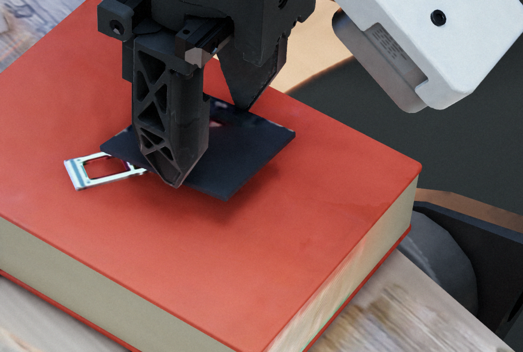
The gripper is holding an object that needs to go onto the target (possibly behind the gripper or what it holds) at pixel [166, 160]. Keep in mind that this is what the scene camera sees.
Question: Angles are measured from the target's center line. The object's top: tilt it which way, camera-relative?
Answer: Toward the camera.
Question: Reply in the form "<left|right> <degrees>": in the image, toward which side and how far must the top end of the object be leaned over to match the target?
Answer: right 6
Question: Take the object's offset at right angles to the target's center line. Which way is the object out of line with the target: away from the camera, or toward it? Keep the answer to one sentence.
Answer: It is out of line toward the camera.
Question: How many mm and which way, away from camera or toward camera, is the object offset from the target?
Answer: 4.4 mm toward the camera.
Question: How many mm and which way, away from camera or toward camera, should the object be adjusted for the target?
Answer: 4.4 mm away from the camera.
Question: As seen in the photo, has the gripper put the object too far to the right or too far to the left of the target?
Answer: It has put it too far to the right.
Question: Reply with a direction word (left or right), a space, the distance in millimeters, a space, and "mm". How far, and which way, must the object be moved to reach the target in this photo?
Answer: left 11.6 mm
